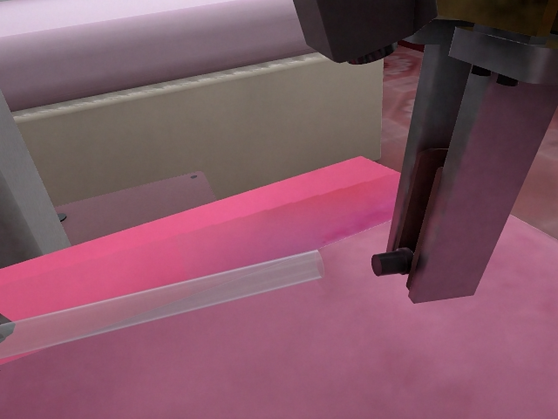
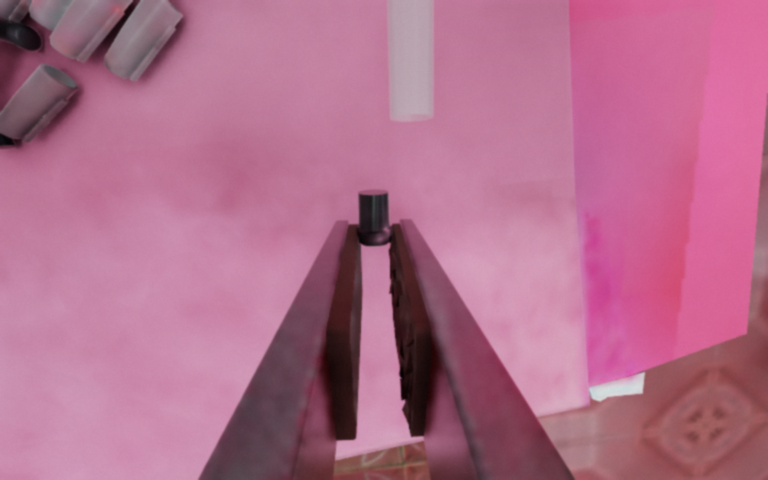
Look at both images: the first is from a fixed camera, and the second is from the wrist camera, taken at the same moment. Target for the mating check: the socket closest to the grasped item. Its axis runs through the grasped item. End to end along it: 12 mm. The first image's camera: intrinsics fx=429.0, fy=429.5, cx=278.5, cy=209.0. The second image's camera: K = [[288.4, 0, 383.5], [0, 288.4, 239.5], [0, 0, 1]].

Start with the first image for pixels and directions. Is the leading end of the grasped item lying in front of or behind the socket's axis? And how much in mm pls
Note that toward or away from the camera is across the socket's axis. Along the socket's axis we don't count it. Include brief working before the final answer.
The first image: leading end at [376, 265], socket at [319, 263]
The second image: leading end at [373, 192], socket at [411, 117]
Let g be the gap along the axis, d the offset away from the first image's camera, and s the offset downward in the first image
s ≈ 4.9 mm
In the first image it looks 17.3 mm out along the axis: 0.97 g - 0.25 d = 17.3
In the second image it looks -8.9 mm across the axis (right is positive): 0.64 d - 0.77 s = -8.9
Solving: g = 15.8 mm, d = -8.0 mm
Answer: In front, 8.0 mm
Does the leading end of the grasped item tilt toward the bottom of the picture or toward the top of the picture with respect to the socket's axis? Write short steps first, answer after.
Leading end at [376, 265]
10 mm back along its center line: [404, 261]
If it were straight, that would be at [405, 258]
The difference has a component of 2.8 px toward the bottom of the picture
At about 3.18 px/mm, that's 2.8 / 3.18 = 0.9 mm
Its rear end leans asin(0.9 / 10) = 5° that way, so its leading end points toward the top of the picture
Answer: Up
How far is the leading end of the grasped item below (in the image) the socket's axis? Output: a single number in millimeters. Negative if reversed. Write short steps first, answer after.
Leading end at [376, 265], socket at [319, 263]
Gap along the axis ≈ 15.8 mm
Pushed straight in, it lands at [329, 277]
Its miss has a component of 15.5 px toward the bottom of the picture
Scale that way ≈ 3.18 px/mm
Offset = 15.5 / 3.18 = 4.9 mm
Answer: +4.9
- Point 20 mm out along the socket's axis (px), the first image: [375, 250]
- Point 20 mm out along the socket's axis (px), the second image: [412, 208]
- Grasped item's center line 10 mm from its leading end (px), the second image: [374, 233]
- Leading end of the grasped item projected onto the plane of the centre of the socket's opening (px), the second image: [369, 117]
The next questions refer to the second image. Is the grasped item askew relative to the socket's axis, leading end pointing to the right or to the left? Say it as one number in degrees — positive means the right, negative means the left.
+1
